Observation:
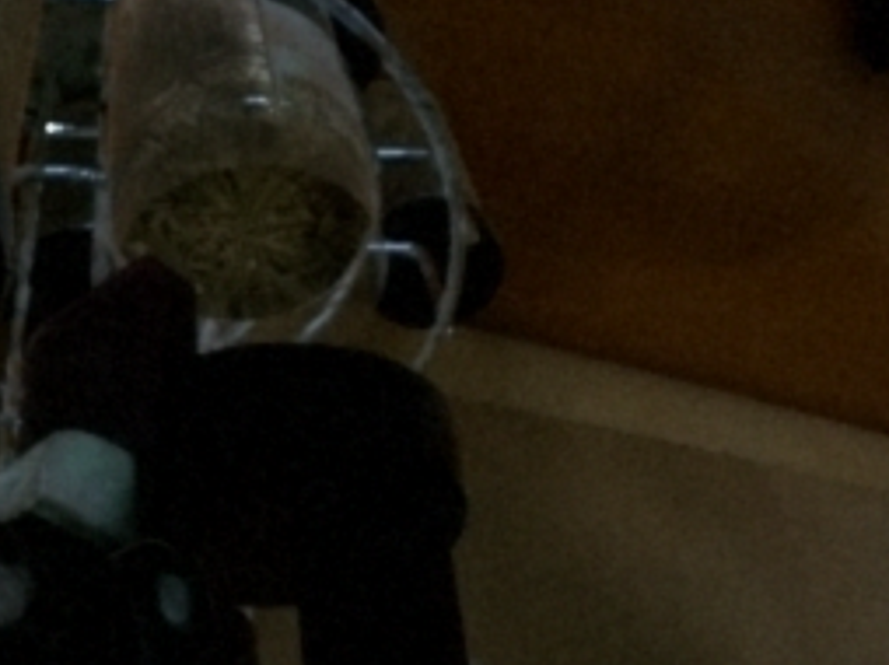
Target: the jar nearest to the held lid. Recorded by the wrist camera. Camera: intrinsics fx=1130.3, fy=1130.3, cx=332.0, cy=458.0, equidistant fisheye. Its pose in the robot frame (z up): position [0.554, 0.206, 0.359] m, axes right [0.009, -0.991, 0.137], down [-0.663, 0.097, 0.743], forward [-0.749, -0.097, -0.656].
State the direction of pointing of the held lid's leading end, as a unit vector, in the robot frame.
[0.20, -0.07, -0.98]
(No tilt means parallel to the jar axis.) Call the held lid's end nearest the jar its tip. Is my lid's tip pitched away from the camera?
No.
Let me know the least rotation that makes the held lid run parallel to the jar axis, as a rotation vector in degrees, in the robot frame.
[4, 12, 0]
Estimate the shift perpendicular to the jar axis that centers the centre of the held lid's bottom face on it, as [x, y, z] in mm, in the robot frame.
[-0.1, 0.2, 0.0]
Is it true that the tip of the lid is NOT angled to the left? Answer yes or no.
yes
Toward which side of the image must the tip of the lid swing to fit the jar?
Left
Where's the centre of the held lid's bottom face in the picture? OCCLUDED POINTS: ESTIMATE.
(276, 447)
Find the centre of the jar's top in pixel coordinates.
(245, 230)
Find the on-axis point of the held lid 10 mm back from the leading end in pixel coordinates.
(279, 520)
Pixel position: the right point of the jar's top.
(366, 214)
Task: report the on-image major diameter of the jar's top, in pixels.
244 px
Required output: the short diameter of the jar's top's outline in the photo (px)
194 px
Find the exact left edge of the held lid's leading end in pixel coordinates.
(95, 460)
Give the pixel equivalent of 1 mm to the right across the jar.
6.6
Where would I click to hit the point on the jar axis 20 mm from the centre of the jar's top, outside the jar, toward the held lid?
(256, 316)
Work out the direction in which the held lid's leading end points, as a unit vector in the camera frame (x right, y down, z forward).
[-0.07, -0.87, 0.49]
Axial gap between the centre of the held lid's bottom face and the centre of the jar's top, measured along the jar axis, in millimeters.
45 mm
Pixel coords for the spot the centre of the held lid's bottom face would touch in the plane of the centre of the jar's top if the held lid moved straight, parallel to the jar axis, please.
(246, 229)
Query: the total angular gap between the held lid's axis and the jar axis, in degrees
12°
